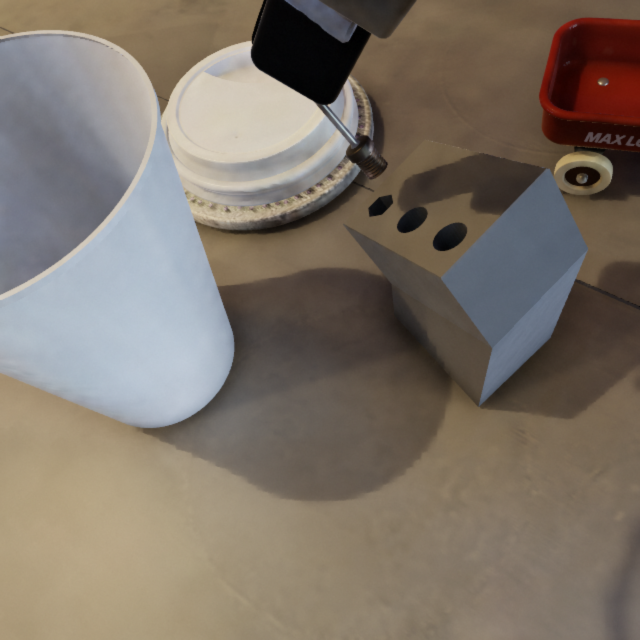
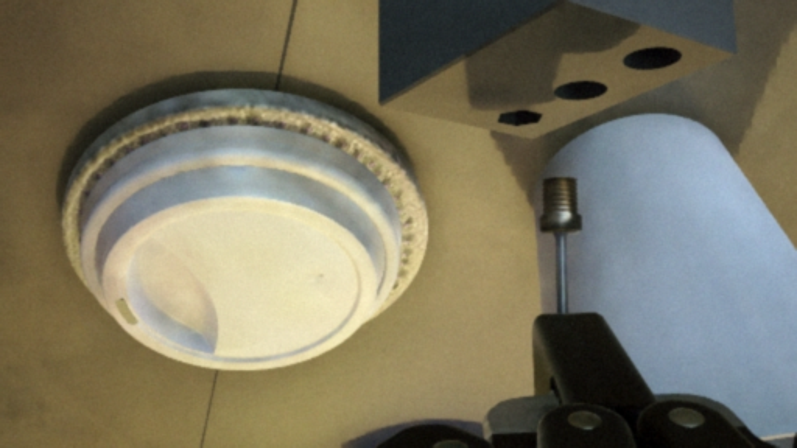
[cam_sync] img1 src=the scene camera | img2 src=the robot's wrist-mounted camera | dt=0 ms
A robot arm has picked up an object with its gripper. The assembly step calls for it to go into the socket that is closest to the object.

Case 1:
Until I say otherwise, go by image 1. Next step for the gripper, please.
Tilt the object's rear end 4.4° right and 3.9° toward the camera, pivoting on its leading end. Move the object 5.0 mm toward the camera. Then push it straight in.
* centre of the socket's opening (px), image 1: [412, 219]
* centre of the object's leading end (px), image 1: [377, 170]
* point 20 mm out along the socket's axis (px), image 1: [374, 167]
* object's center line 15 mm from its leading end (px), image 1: [342, 129]
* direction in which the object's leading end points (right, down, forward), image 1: [0.65, 0.58, 0.50]
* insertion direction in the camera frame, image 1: [0.58, 0.58, 0.57]
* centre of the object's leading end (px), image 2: [559, 180]
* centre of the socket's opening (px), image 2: [580, 90]
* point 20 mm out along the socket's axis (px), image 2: [585, 196]
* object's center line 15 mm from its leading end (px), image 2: [561, 262]
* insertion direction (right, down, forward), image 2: [0.00, -0.97, 0.23]
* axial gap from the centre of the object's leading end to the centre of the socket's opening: 16.0 mm
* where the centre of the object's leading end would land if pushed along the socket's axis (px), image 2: [555, 97]
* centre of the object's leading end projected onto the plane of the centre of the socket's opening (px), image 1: [407, 211]

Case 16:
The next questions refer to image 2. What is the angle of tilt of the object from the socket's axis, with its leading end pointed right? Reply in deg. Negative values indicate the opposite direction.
1.2
